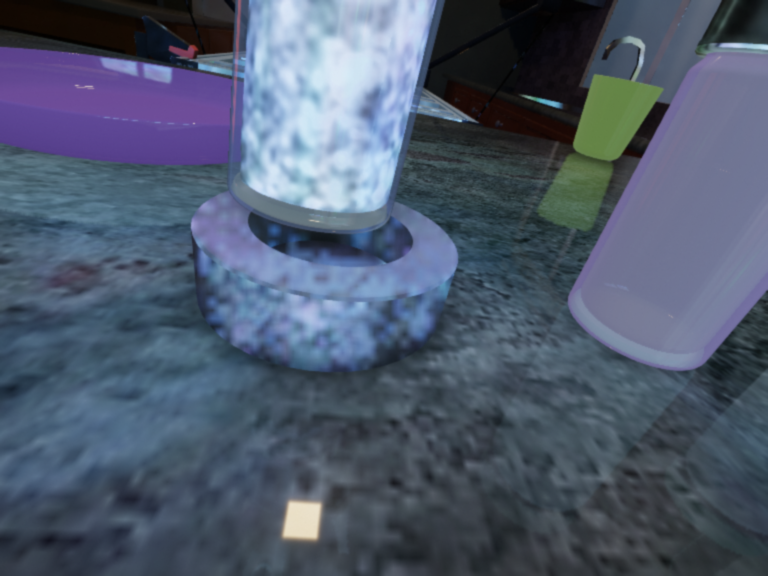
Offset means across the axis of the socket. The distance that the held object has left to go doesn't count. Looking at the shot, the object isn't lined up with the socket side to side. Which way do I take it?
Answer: Right
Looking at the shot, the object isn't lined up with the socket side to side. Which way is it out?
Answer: Left
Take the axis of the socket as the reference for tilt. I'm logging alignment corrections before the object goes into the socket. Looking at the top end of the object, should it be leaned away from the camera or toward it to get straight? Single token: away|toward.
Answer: toward
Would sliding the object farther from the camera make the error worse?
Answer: Yes
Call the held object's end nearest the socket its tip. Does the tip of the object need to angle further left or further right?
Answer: Further right
